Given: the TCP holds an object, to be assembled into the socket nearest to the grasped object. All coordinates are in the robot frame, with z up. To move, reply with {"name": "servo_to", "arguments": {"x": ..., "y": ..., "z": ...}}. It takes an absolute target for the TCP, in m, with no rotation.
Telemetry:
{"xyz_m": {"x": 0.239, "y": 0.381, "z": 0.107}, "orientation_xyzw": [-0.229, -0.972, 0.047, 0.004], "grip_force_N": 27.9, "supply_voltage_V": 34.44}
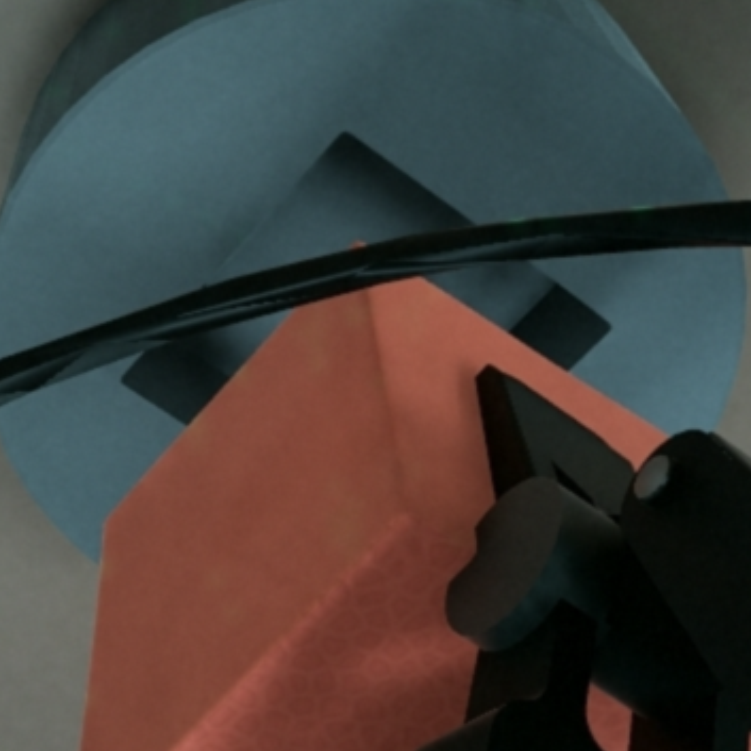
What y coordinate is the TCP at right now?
0.381
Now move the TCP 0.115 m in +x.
{"name": "servo_to", "arguments": {"x": 0.354, "y": 0.381, "z": 0.107}}
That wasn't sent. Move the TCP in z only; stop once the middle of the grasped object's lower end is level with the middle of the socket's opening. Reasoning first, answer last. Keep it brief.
Now at {"x": 0.239, "y": 0.381, "z": 0.107}
Move by {"x": 0.000, "y": 0.000, "z": -0.043}
x: 0.239 + 0.000 = 0.239
y: 0.381 + 0.000 = 0.381
z: 0.107 - 0.043 = 0.064
Answer: {"name": "servo_to", "arguments": {"x": 0.239, "y": 0.381, "z": 0.064}}
